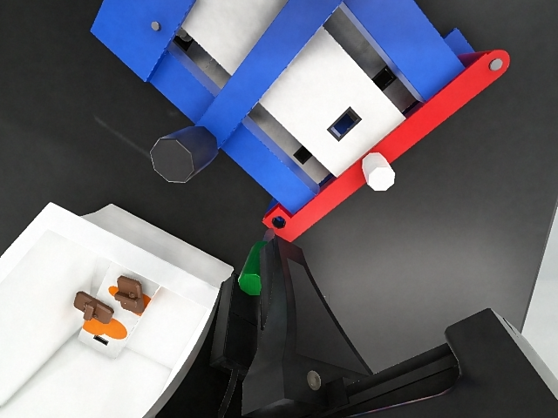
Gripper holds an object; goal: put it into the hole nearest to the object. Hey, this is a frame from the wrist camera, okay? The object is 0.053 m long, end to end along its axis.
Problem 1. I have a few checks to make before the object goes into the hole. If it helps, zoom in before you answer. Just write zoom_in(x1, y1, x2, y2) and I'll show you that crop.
zoom_in(230, 170, 330, 270)
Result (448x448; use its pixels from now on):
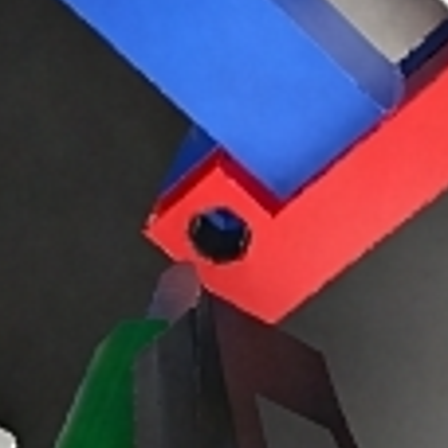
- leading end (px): (187, 266)
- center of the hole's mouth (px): (218, 235)
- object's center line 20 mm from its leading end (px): (160, 344)
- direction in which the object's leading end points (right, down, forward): [0.15, -0.45, 0.88]
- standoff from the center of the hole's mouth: 3.0 mm
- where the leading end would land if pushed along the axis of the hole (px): (190, 256)
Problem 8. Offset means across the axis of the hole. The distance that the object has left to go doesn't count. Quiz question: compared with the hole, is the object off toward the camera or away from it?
Away from it
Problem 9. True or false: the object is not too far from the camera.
False
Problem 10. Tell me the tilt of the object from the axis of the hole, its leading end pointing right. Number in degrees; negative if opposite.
-0.6
